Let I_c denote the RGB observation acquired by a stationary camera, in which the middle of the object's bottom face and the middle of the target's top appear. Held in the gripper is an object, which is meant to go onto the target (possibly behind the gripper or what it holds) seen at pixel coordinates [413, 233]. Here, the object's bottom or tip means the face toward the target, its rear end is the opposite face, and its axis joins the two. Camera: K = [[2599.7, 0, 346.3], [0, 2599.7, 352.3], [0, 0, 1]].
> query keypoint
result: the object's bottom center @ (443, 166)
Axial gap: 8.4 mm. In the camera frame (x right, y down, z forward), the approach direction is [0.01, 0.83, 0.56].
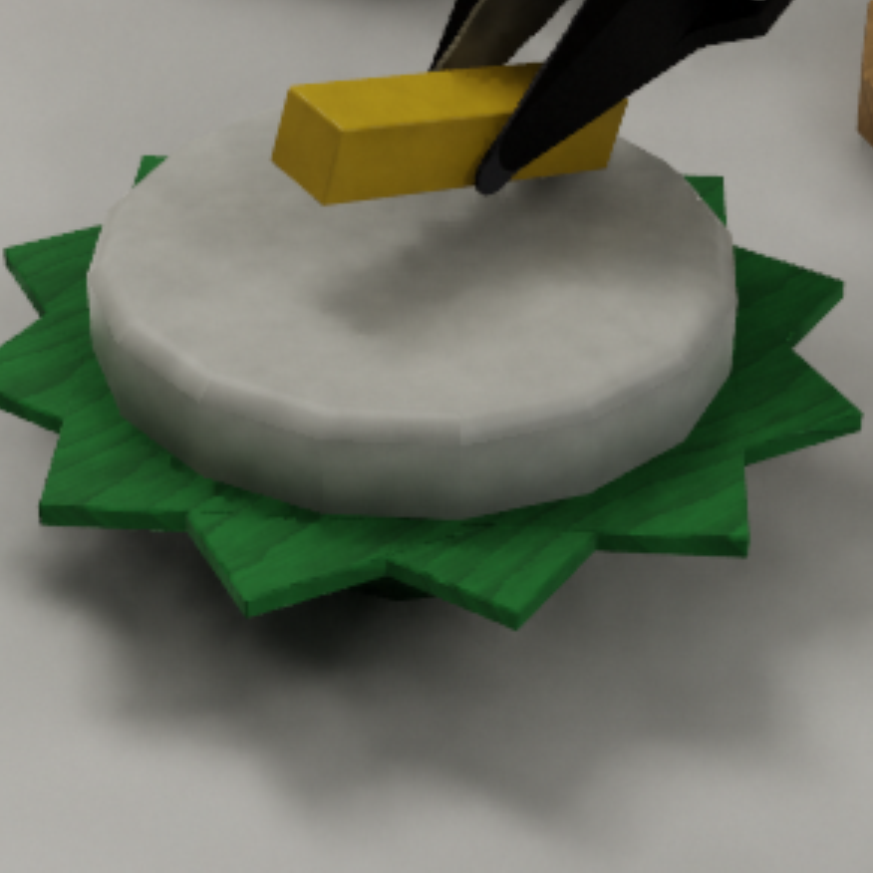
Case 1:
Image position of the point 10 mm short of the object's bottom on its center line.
(465, 90)

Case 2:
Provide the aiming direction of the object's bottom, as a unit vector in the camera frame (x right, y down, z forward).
[-0.23, 0.84, 0.49]

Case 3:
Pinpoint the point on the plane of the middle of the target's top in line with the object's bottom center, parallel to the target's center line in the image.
(442, 227)

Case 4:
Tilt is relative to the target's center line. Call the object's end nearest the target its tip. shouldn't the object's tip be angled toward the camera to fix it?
no

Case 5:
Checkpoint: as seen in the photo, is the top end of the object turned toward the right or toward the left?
right

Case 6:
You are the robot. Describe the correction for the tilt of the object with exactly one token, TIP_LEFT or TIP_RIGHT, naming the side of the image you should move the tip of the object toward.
TIP_RIGHT

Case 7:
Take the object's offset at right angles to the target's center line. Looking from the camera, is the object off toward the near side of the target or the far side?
Far side

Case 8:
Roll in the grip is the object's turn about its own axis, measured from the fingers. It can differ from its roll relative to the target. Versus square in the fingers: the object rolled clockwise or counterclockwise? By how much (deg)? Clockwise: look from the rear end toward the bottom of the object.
Clockwise, 8°

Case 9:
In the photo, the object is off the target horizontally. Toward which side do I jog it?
The left side

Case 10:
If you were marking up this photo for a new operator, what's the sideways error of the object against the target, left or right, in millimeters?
Right, 3.4 mm

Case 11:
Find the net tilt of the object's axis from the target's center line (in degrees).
14°
